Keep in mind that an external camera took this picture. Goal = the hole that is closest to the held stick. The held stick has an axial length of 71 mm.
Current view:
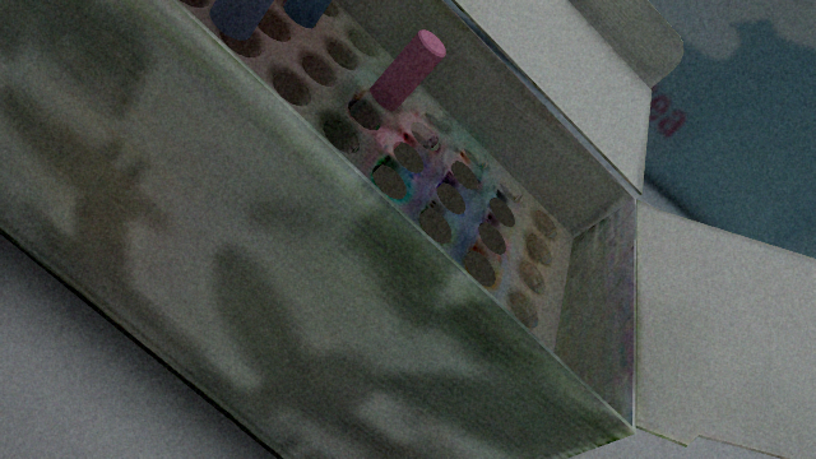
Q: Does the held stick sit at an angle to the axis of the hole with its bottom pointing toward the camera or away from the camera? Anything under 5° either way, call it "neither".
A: neither
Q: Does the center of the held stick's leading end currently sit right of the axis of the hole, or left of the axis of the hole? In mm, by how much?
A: left, 3.2 mm
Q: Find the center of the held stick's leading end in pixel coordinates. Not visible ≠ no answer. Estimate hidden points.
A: (230, 23)
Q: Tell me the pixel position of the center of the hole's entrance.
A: (240, 40)
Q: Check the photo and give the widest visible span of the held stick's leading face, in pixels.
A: 48 px
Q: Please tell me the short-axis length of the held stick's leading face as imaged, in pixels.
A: 23 px
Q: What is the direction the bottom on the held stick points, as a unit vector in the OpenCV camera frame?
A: [-0.63, 0.52, 0.58]
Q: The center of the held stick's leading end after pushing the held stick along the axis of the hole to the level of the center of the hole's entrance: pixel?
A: (226, 30)
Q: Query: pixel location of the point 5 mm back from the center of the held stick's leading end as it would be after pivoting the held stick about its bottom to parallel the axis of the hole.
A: (241, 3)
